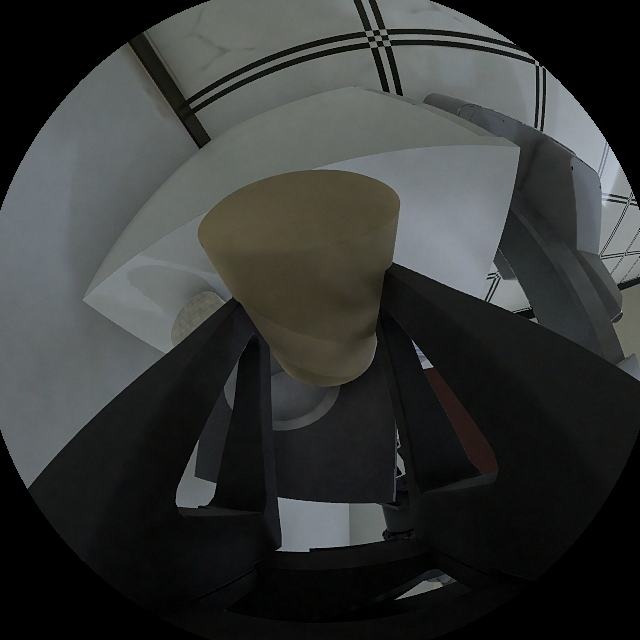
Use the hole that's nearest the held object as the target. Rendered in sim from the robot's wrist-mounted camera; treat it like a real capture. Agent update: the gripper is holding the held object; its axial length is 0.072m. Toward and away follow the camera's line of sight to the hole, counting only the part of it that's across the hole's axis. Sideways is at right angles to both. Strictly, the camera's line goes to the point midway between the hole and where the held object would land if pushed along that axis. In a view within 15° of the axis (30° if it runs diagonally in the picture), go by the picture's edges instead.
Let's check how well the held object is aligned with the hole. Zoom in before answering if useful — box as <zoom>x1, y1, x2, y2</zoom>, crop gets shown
<zoom>170, 140, 560, 530</zoom>
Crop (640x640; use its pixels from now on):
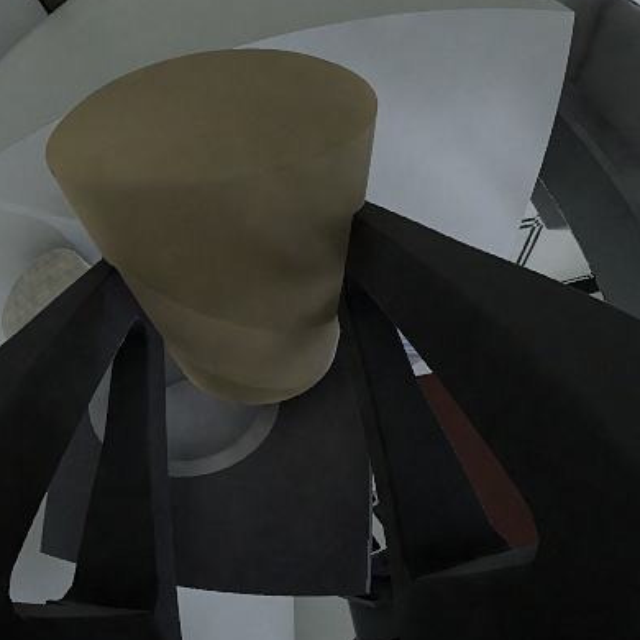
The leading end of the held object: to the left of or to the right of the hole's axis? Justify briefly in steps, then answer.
Leading end at [256, 345], hole at [178, 396]
Gap along the axis ≈ 3.9 mm
Pushed straight in, it lands at [257, 351]
Its miss has a component of 91.5 px to the right
Scale that way ≈ 3.64 px/mm
Offset = 91.5 / 3.64 = 25.1 mm
=> right
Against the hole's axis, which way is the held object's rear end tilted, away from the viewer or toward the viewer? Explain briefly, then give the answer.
If it were straight, the held object would be seen about 24° from end-on
It's seen about 25° from end-on
Its rear end leans 25 - 24 = 1° away from the viewer, so its leading end points toward the viewer
=> away
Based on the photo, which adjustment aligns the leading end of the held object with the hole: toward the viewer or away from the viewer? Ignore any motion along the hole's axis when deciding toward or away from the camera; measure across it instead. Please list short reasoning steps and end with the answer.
Leading end at [256, 345], hole at [178, 396]
Gap along the axis ≈ 3.9 mm
Pushed straight in, it lands at [257, 351]
Its miss has a component of 8.3 px away from the viewer
Scale that way ≈ 3.39 px/mm
Offset = 8.3 / 3.39 = 2.4 mm
=> toward
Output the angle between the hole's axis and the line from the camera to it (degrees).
22
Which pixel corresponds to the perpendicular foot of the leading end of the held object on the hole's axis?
[174, 392]
